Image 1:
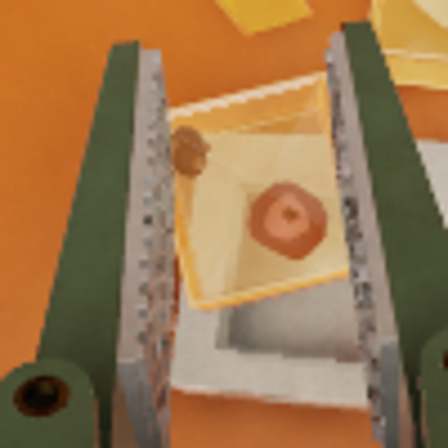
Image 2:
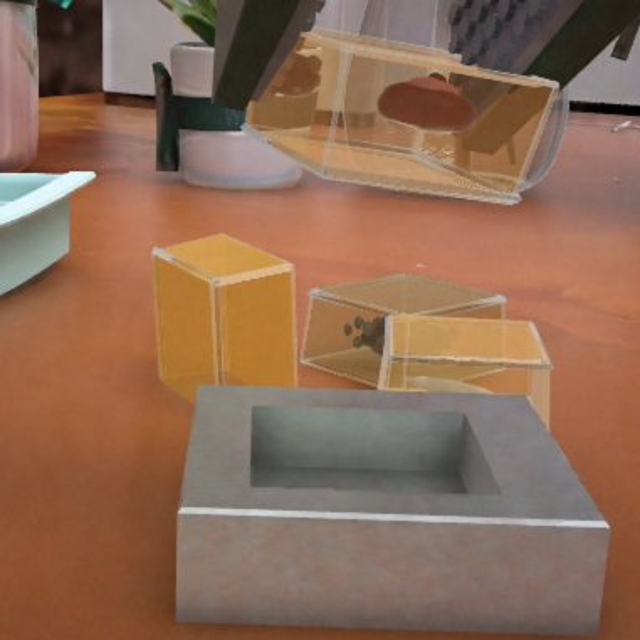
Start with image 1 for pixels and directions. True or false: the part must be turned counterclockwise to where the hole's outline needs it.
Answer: False
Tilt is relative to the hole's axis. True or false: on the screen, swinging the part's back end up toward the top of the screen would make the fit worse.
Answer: False
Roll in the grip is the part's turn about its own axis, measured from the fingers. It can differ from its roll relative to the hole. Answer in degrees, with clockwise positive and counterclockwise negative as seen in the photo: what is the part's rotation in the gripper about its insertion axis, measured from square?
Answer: -9°
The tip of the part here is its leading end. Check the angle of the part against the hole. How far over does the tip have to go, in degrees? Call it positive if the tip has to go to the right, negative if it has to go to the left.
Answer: +9°
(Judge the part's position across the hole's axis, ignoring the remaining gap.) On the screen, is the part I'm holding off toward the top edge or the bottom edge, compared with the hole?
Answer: top
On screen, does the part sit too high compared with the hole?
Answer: Yes
